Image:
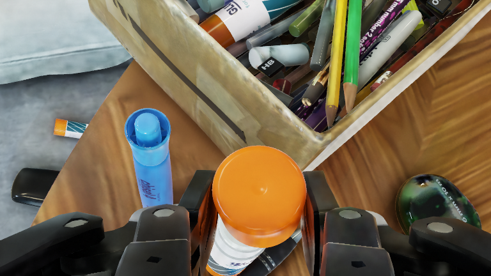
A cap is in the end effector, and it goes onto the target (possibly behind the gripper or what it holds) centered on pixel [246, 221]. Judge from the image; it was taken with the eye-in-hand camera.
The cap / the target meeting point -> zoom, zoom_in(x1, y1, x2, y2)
zoom_in(160, 106, 330, 276)
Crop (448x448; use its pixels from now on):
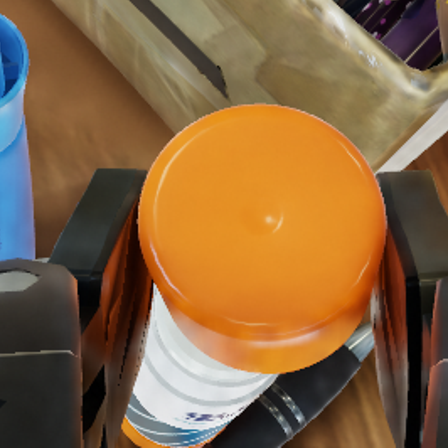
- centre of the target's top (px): (227, 305)
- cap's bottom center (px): (265, 266)
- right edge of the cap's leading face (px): (373, 266)
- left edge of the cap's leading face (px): (158, 267)
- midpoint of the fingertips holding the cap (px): (264, 245)
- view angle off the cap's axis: 13°
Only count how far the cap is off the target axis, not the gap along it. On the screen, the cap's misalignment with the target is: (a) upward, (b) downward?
(b) downward
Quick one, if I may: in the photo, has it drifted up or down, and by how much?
Down, 2.3 mm
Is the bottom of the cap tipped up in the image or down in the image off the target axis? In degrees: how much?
up, 1°
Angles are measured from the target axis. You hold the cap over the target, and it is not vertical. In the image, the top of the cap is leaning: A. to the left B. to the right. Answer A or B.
A
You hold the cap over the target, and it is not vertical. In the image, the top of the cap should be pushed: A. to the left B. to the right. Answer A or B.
B
